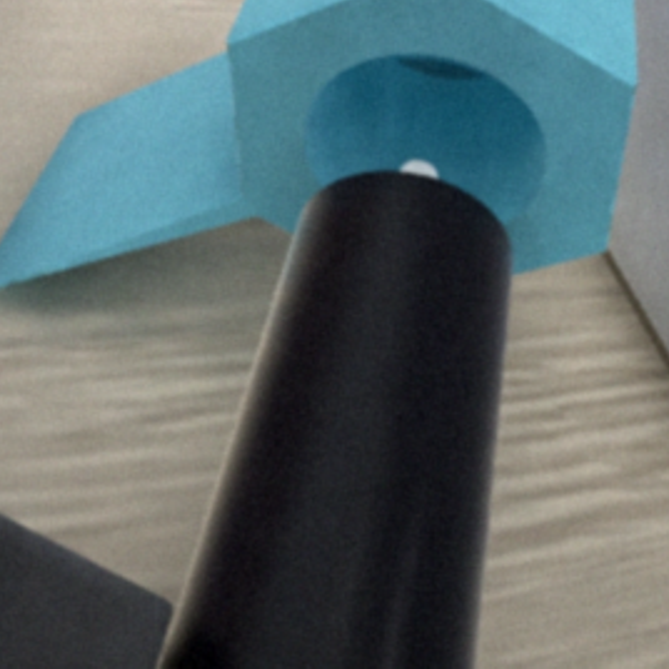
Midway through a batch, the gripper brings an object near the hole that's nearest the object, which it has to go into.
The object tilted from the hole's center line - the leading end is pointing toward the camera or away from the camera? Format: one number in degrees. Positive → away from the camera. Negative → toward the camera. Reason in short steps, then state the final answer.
If it were straight, the object would be seen about 44° from end-on
It's seen about 45° from end-on
Its tail end leans 45 - 44 = 1° away from the camera, so its leading end points toward the camera
So: -1

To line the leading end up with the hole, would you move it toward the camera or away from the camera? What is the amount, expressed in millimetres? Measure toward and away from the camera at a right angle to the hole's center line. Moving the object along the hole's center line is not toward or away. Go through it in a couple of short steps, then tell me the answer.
Leading end at [419, 174], hole at [423, 152]
Gap along the axis ≈ 1.1 mm
Pushed straight in, it lands at [420, 167]
Its miss has a component of 15.4 px away from the camera
Scale that way ≈ 6.25 px/mm
Offset = 15.4 / 6.25 = 2.5 mm
So: Toward, 2.5 mm

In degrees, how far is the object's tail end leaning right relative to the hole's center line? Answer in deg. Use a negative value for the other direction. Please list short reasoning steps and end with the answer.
Leading end at [419, 174]
50 mm back along its center line: [333, 604]
If it were straight, that would be at [335, 600]
The difference has a component of 1.6 px left
At about 12.44 px/mm, that's 1.6 / 12.44 = 0.1 mm
Its tail end leans asin(0.1 / 50) = 0° that way
So: 0
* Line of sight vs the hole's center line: 43°
